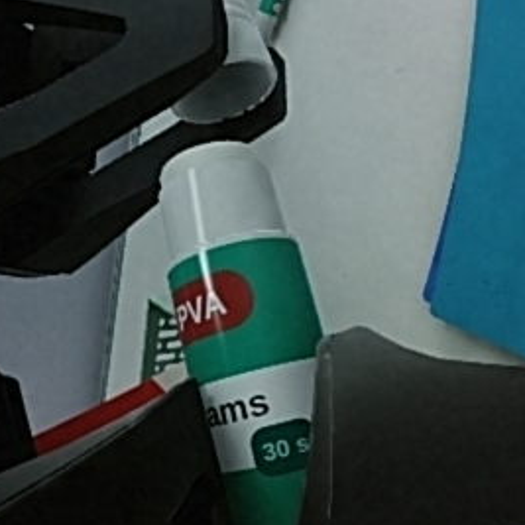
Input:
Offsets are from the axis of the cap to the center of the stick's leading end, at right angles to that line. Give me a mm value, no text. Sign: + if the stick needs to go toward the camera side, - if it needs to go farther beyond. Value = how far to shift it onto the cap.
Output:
-6.4
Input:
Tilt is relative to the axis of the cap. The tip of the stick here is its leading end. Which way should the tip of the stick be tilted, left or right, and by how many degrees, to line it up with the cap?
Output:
Left, 4 degrees
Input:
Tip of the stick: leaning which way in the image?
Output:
Right
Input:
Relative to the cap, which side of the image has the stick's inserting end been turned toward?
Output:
Right
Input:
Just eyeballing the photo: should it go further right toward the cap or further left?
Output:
It should go further right.
